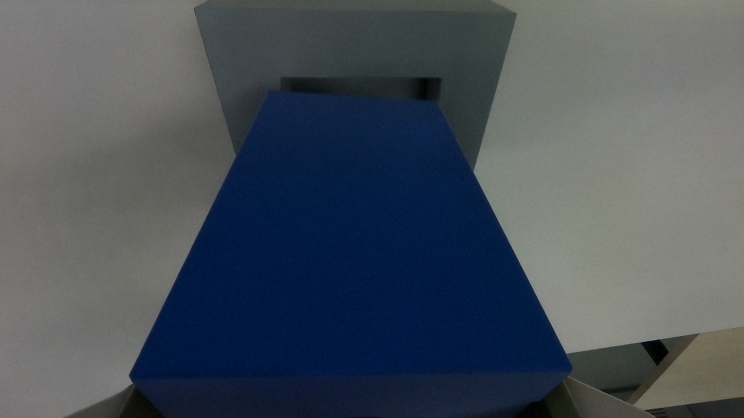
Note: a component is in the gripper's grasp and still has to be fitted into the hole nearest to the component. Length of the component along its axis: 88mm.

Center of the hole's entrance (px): (361, 149)
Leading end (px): (351, 167)
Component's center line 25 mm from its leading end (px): (351, 223)
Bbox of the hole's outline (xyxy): [279, 77, 442, 204]
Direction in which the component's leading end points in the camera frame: [-0.05, -0.65, 0.75]
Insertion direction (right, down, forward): [-0.06, -0.65, 0.75]
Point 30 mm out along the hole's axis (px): (365, 201)
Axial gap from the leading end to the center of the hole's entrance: 20.9 mm
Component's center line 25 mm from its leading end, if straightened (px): (352, 223)
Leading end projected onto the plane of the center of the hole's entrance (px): (350, 134)
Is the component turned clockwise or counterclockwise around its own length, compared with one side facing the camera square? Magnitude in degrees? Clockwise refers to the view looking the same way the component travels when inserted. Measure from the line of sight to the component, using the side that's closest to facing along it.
3 deg clockwise
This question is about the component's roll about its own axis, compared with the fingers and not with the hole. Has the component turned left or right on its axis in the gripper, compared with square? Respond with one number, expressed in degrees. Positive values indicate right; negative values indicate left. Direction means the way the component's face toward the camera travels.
+2
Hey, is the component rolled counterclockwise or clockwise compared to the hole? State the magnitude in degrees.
4 deg clockwise
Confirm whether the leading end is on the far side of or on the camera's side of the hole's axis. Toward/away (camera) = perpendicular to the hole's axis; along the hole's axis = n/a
Camera's side
